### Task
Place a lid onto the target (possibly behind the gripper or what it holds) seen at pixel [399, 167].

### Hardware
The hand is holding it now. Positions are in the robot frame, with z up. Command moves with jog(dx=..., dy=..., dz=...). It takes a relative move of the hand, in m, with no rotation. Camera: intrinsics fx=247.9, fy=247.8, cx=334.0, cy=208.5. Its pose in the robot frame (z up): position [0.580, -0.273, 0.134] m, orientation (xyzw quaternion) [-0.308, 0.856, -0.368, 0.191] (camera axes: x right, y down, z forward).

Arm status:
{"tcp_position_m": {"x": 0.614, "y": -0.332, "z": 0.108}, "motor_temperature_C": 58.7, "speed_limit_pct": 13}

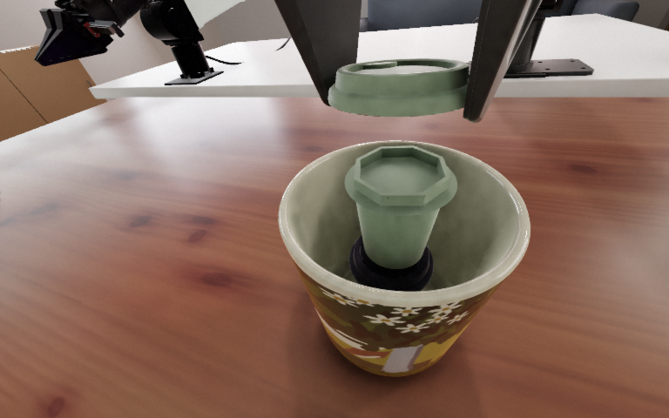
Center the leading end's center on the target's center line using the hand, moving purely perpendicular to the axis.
jog(dx=-0.002, dy=-0.001, dz=0.000)
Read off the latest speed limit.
13%
